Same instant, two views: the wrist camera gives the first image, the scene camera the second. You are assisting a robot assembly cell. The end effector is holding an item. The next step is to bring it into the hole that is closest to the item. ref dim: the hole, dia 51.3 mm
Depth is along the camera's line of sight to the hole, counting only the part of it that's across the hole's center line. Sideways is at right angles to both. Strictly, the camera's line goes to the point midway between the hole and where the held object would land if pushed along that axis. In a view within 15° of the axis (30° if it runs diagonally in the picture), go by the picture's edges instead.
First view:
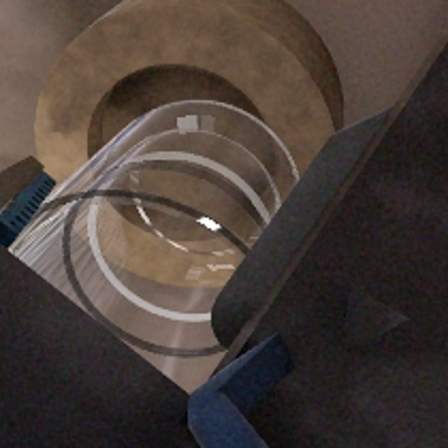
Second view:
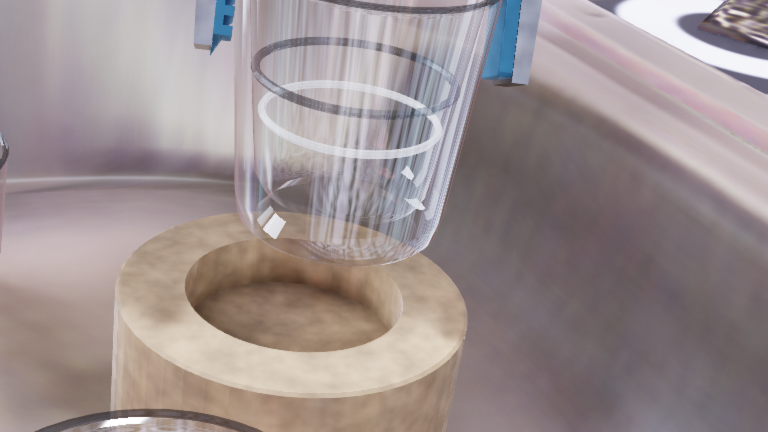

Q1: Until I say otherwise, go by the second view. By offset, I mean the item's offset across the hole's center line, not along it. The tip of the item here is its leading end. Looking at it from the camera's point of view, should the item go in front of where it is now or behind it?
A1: front

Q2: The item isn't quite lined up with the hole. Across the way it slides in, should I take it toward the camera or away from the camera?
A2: toward

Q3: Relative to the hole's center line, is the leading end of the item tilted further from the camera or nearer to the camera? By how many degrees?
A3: further, 0.4°

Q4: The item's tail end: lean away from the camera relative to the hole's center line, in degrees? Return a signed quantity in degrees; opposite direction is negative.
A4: -0.4
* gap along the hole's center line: 16.3 mm

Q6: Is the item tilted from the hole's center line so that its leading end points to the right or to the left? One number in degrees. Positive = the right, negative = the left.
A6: 0.0
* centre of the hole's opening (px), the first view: (178, 157)
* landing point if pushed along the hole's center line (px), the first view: (217, 161)
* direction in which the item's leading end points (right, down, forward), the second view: [-0.14, 0.88, 0.45]
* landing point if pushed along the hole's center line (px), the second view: (328, 278)
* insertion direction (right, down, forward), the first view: [0.27, -0.41, 0.87]
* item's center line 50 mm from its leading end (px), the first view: (149, 302)
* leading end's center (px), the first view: (204, 188)
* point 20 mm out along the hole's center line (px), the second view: (304, 215)
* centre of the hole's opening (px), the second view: (295, 290)
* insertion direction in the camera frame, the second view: [-0.14, 0.89, 0.44]
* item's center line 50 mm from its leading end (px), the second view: (364, 14)
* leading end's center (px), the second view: (336, 219)
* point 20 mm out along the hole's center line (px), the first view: (159, 189)

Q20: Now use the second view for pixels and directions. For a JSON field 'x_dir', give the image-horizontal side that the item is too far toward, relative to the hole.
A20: right

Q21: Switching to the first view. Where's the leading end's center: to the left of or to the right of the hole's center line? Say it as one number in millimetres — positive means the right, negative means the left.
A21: 9.6

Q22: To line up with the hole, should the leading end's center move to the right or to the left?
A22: left
